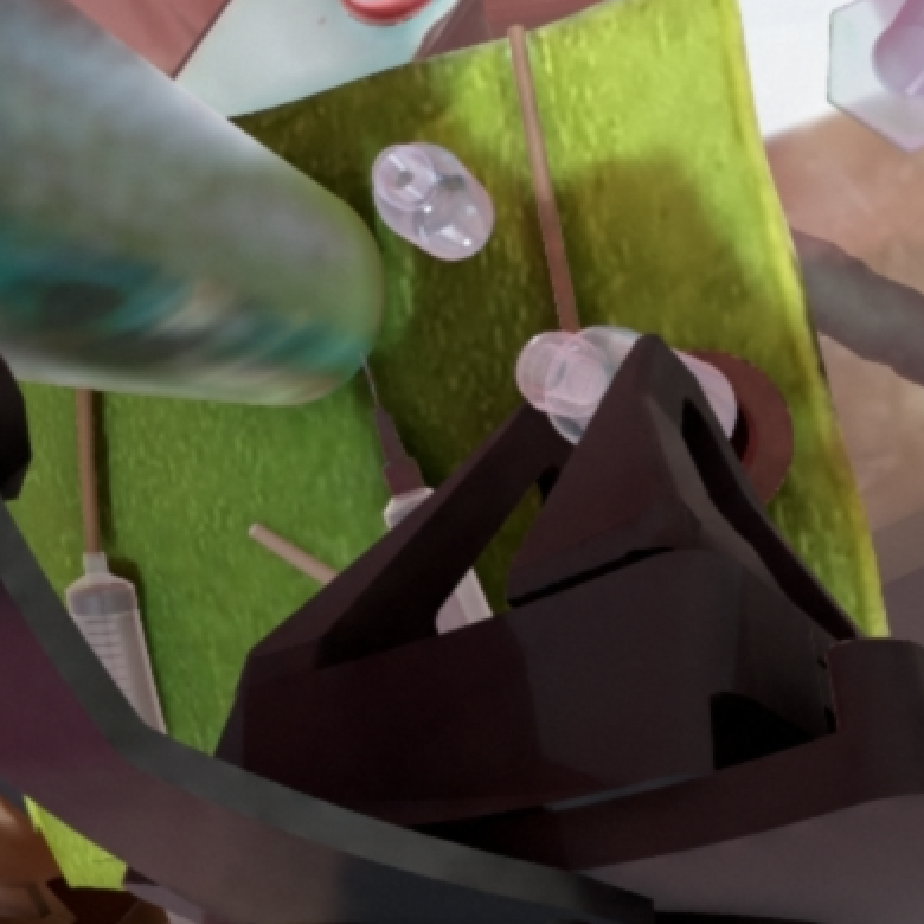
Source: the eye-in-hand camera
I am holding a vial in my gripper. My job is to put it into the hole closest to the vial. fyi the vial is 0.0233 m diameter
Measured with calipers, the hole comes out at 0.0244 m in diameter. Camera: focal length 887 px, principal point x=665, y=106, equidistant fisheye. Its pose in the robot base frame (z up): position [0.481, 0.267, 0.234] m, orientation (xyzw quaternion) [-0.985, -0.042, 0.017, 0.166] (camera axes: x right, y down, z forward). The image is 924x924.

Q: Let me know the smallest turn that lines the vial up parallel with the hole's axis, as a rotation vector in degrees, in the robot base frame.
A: [7, 28, 0]
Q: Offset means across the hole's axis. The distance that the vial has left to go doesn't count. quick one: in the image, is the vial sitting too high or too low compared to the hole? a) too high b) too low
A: a
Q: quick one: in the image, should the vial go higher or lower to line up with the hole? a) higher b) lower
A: b
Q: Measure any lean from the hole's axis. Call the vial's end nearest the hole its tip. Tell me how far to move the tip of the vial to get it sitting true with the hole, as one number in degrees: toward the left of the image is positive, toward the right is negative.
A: 27°
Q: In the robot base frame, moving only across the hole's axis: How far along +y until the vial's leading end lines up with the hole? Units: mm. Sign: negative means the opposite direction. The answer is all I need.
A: -5.3
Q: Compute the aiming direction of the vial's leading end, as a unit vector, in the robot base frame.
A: [0.47, -0.12, -0.87]
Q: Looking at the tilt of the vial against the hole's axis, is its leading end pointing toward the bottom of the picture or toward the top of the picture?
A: Down
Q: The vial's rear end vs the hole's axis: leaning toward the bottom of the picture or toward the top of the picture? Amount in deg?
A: Up, 9°
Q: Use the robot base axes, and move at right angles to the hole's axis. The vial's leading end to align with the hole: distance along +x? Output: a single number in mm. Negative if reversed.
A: 3.0
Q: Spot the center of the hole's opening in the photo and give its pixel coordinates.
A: x=701, y=440
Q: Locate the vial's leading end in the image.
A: x=690, y=415
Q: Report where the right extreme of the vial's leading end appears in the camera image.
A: x=739, y=411
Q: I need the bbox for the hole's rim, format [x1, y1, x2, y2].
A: [645, 385, 757, 494]
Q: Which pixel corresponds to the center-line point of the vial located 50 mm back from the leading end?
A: x=551, y=370
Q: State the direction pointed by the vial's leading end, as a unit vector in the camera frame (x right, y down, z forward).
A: [0.48, 0.43, 0.76]
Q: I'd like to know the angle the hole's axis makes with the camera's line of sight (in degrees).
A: 3°
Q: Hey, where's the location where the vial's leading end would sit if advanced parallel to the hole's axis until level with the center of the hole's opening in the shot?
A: x=689, y=415
